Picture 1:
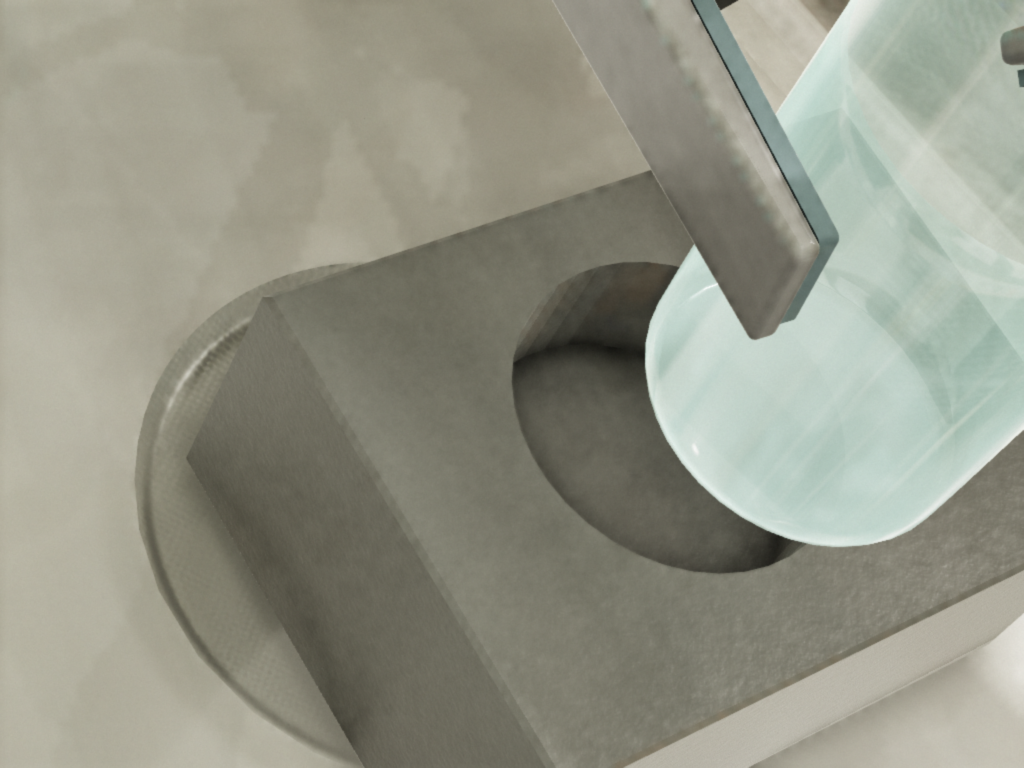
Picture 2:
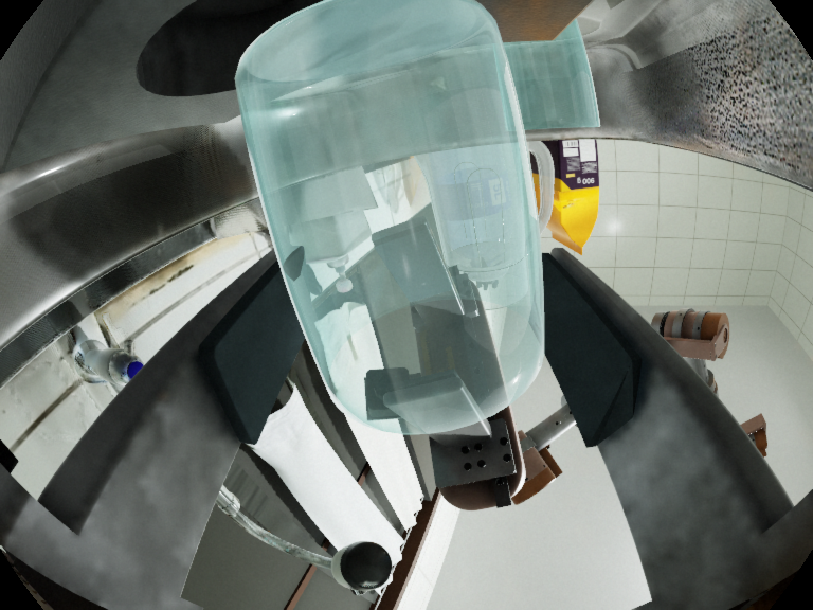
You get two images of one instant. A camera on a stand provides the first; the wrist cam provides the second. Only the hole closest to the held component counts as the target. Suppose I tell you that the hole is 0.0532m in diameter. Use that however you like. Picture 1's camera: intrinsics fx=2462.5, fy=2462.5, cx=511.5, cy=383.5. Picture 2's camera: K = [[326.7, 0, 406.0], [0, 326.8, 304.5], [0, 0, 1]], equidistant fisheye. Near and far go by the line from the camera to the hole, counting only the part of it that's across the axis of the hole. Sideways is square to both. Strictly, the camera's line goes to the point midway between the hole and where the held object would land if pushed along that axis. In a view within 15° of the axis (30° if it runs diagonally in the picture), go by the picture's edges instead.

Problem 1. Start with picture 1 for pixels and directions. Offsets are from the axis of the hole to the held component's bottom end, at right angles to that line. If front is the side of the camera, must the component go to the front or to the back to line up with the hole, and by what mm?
To the front, 11.5 mm.
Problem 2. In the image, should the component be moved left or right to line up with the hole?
Left
